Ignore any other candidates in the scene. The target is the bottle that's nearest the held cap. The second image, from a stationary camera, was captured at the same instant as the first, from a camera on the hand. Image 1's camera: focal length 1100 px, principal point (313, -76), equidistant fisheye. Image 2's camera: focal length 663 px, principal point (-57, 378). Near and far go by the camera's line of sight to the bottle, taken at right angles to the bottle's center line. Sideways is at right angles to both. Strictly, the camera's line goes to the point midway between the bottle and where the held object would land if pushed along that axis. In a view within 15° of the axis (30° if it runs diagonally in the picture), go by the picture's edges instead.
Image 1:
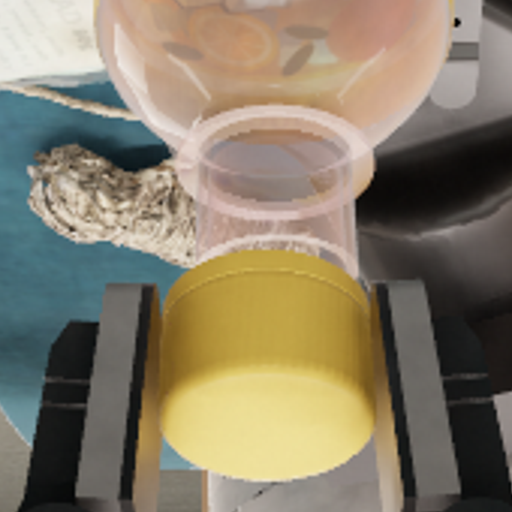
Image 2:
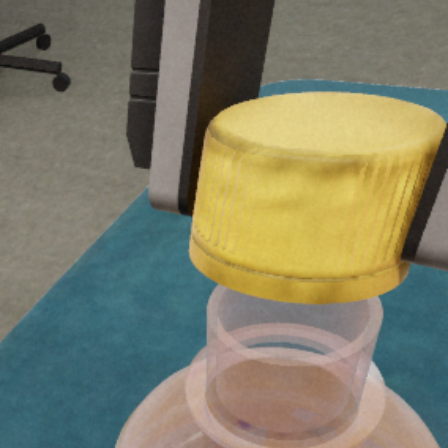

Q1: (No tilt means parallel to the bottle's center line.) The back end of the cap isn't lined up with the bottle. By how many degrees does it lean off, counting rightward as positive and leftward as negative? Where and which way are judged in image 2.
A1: +4°
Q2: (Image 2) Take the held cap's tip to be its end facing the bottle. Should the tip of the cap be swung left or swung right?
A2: It should be swung right.
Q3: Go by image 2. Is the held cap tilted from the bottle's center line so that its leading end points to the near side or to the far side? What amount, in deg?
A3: near side, 14 deg
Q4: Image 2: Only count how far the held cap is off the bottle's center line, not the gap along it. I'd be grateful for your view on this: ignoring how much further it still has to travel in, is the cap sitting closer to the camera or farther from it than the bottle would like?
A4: farther
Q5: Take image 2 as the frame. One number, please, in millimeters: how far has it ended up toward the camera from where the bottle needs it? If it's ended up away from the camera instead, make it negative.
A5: -3 mm
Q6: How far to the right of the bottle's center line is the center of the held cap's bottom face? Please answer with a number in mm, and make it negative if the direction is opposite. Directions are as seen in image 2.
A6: -1
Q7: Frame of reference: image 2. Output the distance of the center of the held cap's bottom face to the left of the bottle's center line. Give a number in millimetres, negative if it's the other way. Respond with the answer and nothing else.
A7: 1
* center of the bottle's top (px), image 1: (276, 274)
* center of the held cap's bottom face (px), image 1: (266, 318)
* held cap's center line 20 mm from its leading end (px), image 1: (267, 428)
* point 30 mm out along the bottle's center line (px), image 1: (281, 458)
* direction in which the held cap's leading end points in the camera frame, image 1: [-0.03, -0.50, 0.86]
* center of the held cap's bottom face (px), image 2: (293, 253)
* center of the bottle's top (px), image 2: (290, 308)
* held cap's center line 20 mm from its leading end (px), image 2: (322, 121)
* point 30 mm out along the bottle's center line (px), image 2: (316, 139)
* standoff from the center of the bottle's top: 9 mm
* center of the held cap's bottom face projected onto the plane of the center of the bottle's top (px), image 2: (287, 295)
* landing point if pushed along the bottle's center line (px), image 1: (265, 267)
